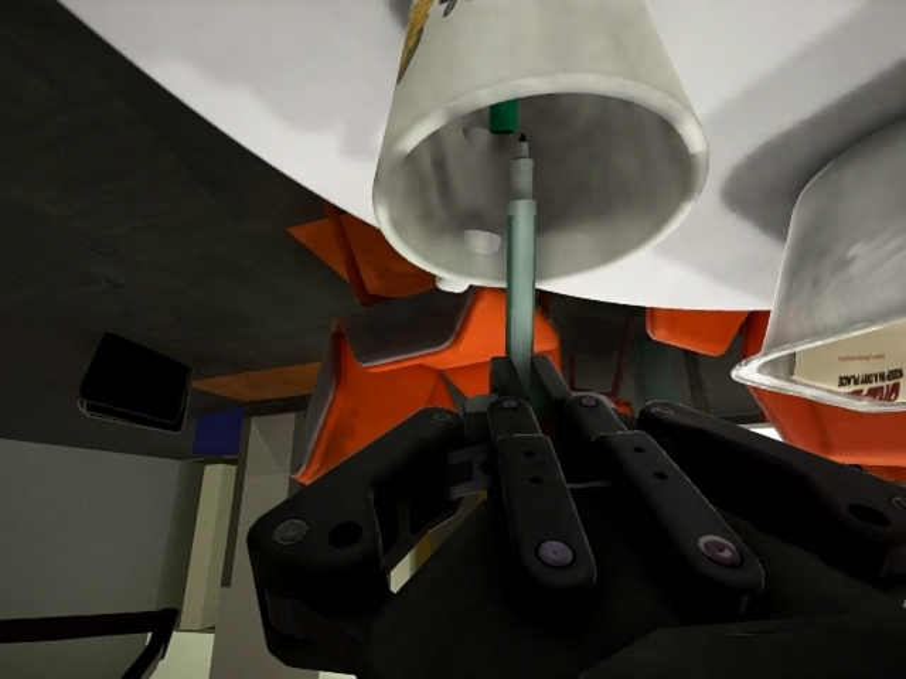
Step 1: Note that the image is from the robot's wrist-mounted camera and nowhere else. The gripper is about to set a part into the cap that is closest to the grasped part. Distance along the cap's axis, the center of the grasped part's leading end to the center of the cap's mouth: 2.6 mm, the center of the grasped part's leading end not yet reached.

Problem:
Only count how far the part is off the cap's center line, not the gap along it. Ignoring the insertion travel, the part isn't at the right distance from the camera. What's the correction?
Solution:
Move it farther from the camera.
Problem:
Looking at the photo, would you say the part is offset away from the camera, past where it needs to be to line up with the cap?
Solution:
No
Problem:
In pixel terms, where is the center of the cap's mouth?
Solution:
[503, 132]
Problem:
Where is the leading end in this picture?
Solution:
[522, 133]
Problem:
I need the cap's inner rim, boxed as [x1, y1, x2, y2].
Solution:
[493, 129, 513, 134]
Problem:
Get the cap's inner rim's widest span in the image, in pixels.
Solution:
21
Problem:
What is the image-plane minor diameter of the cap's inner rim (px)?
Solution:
5
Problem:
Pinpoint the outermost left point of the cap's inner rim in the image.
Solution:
[492, 132]
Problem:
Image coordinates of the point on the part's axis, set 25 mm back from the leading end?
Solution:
[521, 211]
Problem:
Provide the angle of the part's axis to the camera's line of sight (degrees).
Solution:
78.1
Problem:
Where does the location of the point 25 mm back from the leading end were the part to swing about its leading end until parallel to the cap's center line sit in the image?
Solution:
[521, 211]
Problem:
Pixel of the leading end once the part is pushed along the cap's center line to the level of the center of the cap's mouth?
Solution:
[523, 124]
